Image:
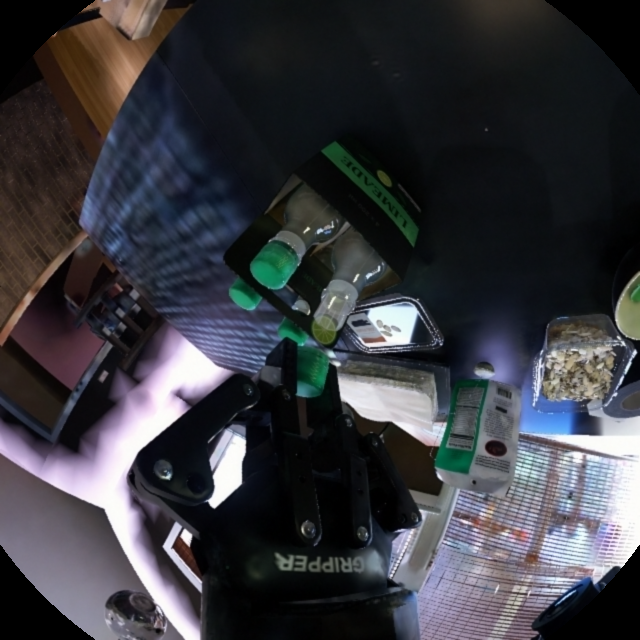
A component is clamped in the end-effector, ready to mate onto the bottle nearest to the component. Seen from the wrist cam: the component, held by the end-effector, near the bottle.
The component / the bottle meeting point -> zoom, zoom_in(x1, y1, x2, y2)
zoom_in(250, 280, 420, 450)
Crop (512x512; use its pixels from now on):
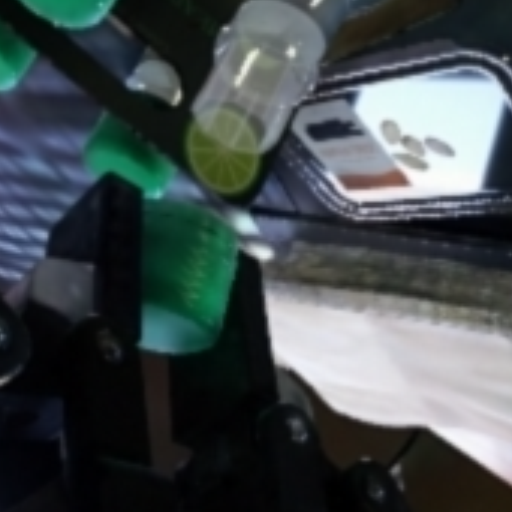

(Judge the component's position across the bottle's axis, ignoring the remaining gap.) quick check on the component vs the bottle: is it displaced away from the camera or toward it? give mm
toward the camera, 9.9 mm

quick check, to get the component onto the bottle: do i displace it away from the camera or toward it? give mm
away from the camera, 9.9 mm

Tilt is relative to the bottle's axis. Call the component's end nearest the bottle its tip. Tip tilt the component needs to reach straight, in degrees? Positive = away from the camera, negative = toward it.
-7°

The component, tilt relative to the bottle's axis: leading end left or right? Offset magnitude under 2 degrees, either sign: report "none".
Left

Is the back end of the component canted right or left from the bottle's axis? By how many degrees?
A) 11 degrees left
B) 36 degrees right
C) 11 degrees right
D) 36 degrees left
C

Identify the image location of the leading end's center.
[174, 232]

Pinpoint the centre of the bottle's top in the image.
[233, 125]

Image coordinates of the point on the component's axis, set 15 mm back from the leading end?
[156, 300]

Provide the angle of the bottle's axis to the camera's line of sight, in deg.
60

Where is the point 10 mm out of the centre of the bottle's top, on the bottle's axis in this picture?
[215, 160]

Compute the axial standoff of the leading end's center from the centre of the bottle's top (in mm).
33.4

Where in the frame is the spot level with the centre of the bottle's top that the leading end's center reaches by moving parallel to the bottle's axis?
[241, 103]
